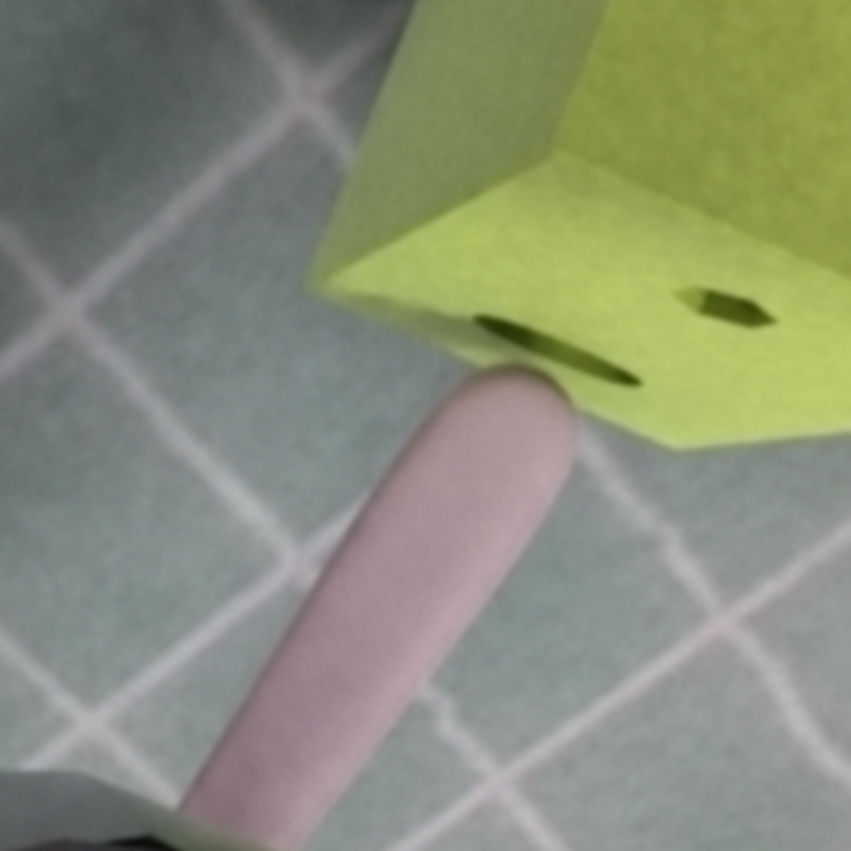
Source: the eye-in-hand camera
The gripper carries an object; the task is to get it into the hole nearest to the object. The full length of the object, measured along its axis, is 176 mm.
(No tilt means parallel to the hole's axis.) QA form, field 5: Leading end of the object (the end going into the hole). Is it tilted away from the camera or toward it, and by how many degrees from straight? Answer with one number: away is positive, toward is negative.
-15°
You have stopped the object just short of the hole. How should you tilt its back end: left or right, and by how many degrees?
Right, 14°
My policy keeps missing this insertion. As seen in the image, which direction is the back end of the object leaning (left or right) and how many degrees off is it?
Left, 14 degrees
